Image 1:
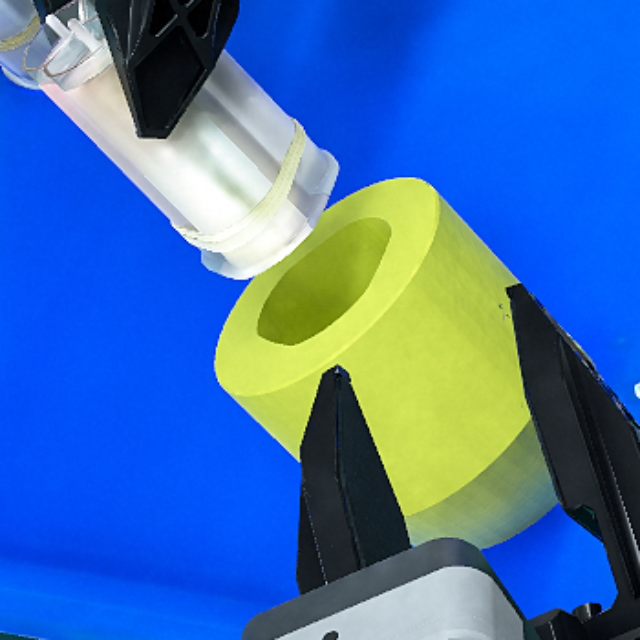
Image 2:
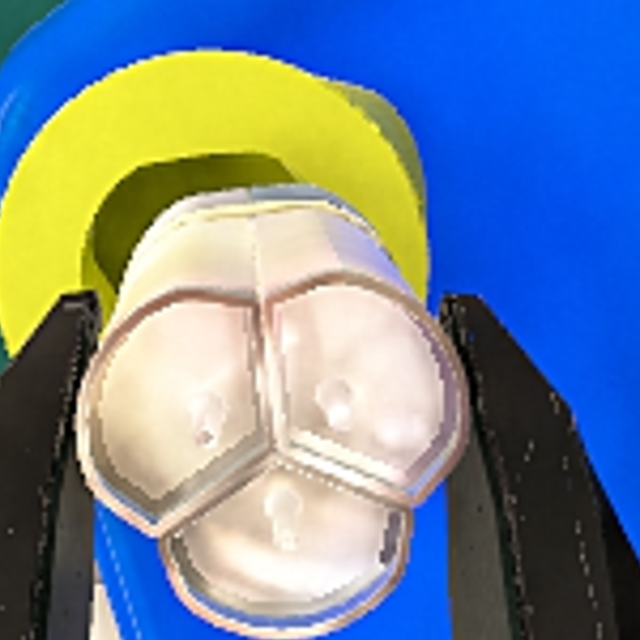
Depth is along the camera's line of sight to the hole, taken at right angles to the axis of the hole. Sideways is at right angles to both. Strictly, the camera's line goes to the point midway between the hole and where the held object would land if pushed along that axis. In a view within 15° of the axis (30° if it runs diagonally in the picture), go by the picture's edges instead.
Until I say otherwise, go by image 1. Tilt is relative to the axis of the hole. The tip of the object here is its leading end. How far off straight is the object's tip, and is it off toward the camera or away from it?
4.0°, away from the camera
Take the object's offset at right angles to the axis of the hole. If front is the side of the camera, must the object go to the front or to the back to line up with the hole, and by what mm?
To the front, 5.9 mm.
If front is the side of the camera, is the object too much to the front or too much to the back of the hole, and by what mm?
Too much to the back, 5.9 mm.
